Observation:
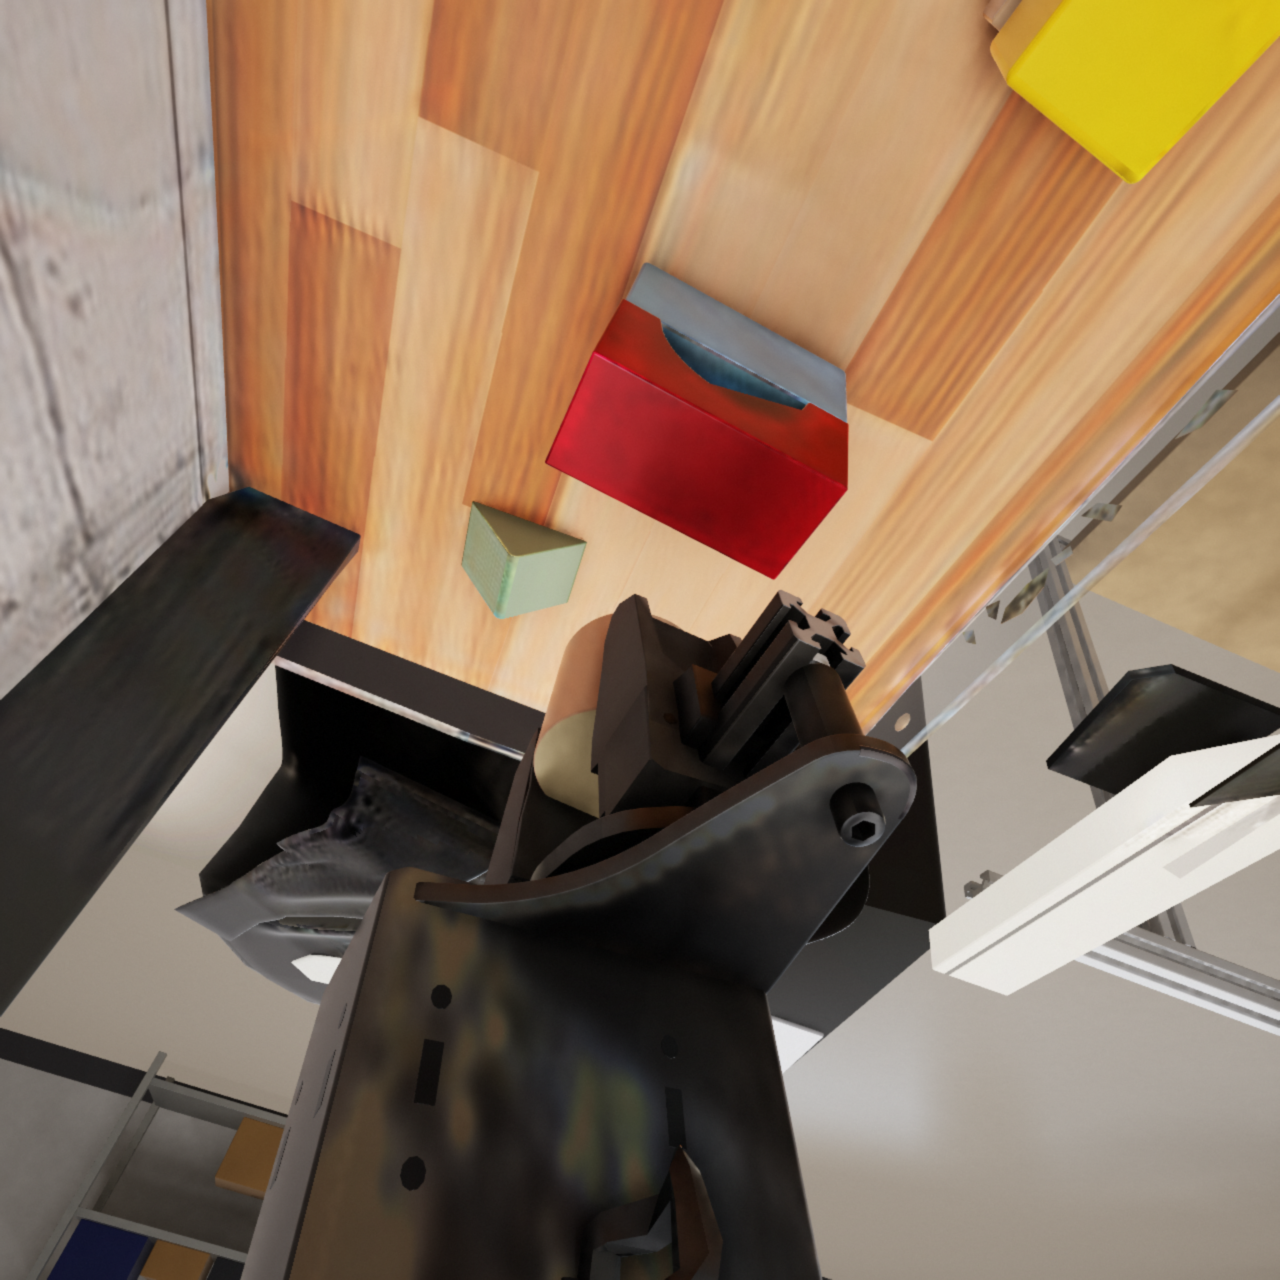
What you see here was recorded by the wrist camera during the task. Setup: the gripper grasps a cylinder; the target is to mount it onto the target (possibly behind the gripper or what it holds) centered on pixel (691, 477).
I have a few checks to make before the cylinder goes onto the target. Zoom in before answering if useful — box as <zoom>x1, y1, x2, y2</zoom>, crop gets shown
<zoom>390, 200, 1000, 810</zoom>
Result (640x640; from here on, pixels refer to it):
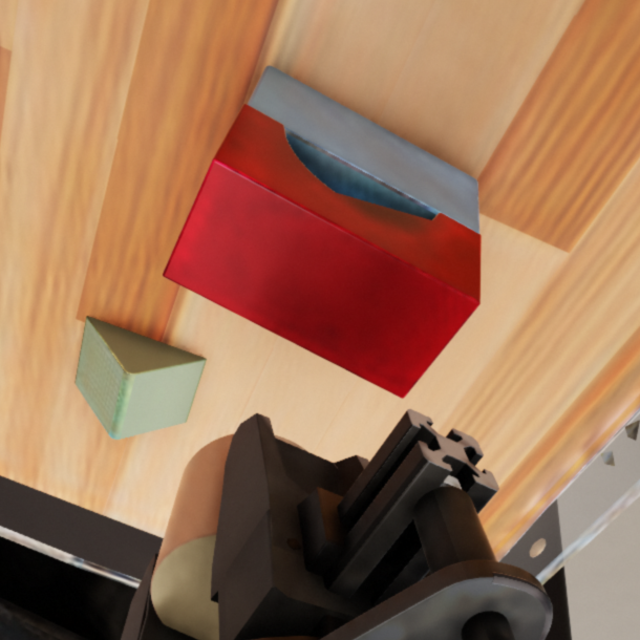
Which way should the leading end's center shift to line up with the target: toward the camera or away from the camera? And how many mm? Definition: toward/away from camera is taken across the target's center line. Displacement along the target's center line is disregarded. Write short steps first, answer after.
Leading end at [256, 494], target at [316, 291]
Gap along the axis ≈ 38.4 mm
Pushed straight on, it lands at [288, 373]
Its miss has a component of 86.6 px away from the camera
Scale that way ≈ 3.83 px/mm
Offset = 86.6 / 3.83 = 22.6 mm
Final answer: 22.6 mm toward
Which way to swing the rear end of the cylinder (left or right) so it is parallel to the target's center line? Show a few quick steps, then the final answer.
Leading end at [256, 494]
10 mm back along its center line: [250, 527]
If it were straight, that would be at [246, 533]
The difference has a component of 3.0 px right
At about 5.47 px/mm, that's 3.0 / 5.47 = 0.5 mm
Its rear end leans asin(0.5 / 10) = 3° that way, so its leading end points left
Final answer: Left
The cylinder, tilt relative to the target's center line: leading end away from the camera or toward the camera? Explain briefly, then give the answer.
If it were straight, the cylinder would be seen about 47° from end-on
It's seen about 38° from end-on
Its rear end leans 47 - 38 = 9° toward the camera, so its leading end points away from the camera
Final answer: Away
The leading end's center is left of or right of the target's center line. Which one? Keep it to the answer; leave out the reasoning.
Left
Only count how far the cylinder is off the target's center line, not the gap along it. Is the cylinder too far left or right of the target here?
left
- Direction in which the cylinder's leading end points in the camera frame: [0.10, -0.58, 0.81]
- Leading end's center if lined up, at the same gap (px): [286, 409]
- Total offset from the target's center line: 22.7 mm
